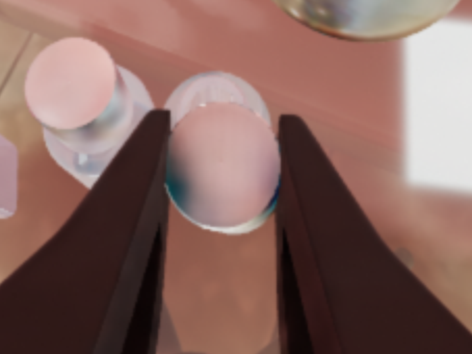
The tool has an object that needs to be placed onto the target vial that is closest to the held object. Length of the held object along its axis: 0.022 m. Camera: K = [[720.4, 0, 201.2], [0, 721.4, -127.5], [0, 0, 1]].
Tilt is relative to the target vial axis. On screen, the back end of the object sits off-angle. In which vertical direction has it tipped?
Down
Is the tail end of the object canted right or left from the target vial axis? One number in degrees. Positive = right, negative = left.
-4
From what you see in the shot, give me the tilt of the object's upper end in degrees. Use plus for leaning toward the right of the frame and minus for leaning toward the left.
-4°
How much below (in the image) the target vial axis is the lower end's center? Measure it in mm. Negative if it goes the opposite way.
13.5
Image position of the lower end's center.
(233, 177)
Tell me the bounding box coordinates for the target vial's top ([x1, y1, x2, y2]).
[179, 75, 245, 142]
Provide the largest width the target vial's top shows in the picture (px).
68 px
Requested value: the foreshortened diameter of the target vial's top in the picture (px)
65 px
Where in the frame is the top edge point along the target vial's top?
(212, 74)
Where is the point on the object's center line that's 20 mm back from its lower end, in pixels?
(222, 164)
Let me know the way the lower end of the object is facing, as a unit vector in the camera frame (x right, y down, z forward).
[0.11, 0.46, 0.88]
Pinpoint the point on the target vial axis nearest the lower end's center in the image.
(210, 94)
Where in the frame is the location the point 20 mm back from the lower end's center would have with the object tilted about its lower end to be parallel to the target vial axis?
(232, 156)
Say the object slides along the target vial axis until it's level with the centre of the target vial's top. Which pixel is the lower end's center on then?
(233, 186)
